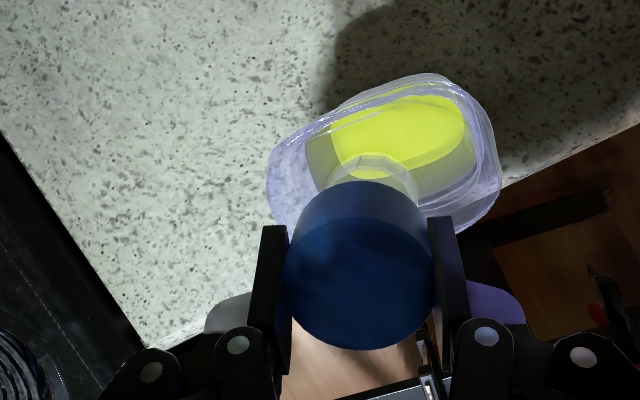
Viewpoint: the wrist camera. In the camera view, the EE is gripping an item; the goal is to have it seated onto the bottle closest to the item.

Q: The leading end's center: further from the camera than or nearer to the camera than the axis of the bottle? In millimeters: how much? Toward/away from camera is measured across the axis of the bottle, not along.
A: Further, 0.3 mm
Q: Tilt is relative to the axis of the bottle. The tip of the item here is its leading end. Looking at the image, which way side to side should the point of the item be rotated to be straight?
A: Right
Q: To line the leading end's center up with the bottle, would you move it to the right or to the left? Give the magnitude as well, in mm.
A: Left, 0.1 mm
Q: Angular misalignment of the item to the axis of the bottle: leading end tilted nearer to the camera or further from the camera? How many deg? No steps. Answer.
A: Nearer, 9 degrees
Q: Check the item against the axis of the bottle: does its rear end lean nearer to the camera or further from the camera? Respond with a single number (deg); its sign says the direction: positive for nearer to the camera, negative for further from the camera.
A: -9
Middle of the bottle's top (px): [367, 214]
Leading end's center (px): [361, 241]
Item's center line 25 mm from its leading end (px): [358, 286]
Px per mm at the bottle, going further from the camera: 2.7
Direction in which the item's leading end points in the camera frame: [0.09, -0.42, 0.90]
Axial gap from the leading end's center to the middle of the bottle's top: 29.5 mm
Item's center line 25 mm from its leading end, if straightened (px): [354, 271]
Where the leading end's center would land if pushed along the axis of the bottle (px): [367, 215]
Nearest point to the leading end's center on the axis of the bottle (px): [361, 240]
